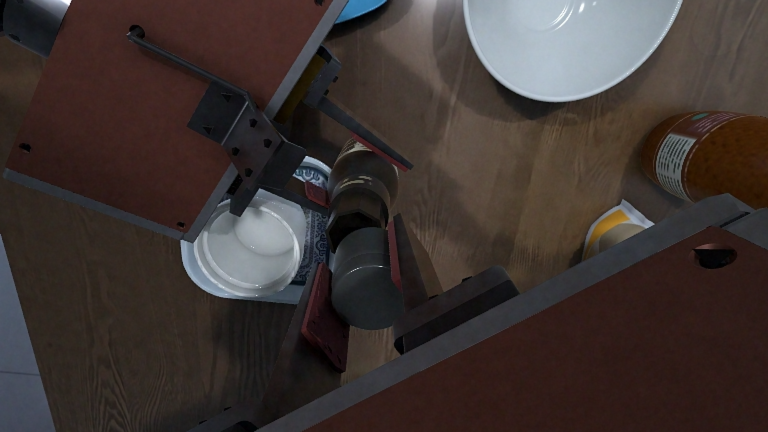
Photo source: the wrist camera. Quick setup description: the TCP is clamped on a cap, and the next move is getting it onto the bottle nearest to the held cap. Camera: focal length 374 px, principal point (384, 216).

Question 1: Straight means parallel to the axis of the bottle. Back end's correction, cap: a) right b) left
b
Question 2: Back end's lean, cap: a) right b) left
a
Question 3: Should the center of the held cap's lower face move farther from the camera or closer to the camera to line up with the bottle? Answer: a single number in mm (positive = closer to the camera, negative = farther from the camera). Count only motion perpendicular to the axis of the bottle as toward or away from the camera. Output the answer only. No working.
7.4
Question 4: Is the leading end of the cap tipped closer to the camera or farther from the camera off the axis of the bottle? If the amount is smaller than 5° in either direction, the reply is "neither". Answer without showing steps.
neither
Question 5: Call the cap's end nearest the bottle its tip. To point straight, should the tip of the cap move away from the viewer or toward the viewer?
away
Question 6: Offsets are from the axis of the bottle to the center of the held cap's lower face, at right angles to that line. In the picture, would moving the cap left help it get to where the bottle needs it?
Yes
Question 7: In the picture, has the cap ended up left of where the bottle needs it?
No
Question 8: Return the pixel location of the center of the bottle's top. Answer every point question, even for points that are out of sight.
(355, 236)
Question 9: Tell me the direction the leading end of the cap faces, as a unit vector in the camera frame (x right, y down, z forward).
[-0.05, -0.42, 0.91]
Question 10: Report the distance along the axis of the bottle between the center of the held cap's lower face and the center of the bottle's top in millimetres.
5.8 mm
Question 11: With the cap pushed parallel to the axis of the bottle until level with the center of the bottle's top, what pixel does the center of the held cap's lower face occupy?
(372, 254)
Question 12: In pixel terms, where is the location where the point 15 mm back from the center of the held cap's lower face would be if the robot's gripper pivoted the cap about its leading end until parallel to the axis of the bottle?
(370, 278)
